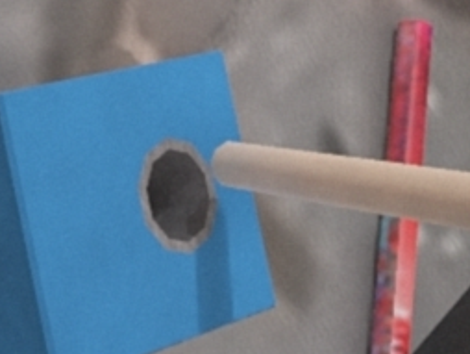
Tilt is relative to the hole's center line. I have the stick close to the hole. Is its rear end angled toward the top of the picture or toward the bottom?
Bottom

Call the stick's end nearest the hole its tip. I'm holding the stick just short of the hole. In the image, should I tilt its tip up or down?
Down

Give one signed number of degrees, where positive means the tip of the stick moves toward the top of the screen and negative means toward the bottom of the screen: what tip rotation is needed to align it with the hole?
-7.9

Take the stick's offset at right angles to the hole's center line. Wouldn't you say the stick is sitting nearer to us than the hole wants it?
No

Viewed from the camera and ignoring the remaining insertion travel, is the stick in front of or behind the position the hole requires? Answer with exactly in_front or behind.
behind

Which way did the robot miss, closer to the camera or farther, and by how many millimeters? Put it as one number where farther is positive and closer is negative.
+2.8 mm

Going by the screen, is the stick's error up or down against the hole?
The error is up on the screen.

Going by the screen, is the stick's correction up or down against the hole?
The correction is down on the screen.

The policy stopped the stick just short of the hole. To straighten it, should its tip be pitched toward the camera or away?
Its tip should be pitched toward the camera.

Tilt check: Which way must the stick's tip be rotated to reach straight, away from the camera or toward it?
The tip must be rotated 27.6° toward the camera.

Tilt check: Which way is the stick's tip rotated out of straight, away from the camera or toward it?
The tip is rotated 27.6° away from the camera.
